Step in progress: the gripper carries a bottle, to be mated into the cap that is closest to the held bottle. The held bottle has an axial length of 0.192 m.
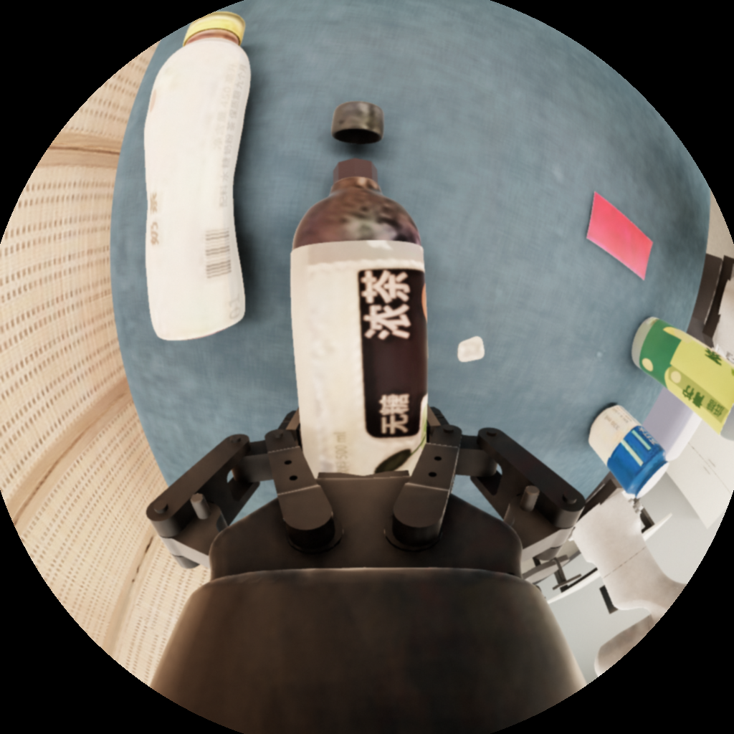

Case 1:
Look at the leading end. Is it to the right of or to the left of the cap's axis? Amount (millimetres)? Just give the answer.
right, 1 mm

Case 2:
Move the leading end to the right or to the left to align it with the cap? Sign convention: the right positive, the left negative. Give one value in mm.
-1

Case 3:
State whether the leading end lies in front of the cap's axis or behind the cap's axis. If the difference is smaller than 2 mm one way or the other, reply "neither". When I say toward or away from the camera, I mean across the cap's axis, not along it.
neither

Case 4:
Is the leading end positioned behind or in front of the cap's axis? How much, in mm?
0 mm

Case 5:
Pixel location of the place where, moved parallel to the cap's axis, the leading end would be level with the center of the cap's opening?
(358, 136)

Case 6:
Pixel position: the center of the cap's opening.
(357, 136)

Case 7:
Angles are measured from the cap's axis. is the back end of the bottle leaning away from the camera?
no

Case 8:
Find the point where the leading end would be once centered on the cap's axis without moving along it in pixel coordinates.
(354, 169)

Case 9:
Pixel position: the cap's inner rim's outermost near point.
(357, 128)

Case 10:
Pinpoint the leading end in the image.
(355, 169)

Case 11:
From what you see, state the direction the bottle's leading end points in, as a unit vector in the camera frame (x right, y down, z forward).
[-0.03, -0.99, -0.15]

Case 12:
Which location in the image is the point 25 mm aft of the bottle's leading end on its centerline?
(356, 208)

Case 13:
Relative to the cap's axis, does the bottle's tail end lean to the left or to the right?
right

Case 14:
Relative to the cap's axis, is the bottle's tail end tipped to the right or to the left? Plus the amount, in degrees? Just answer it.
right, 5°

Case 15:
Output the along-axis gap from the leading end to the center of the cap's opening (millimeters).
21 mm
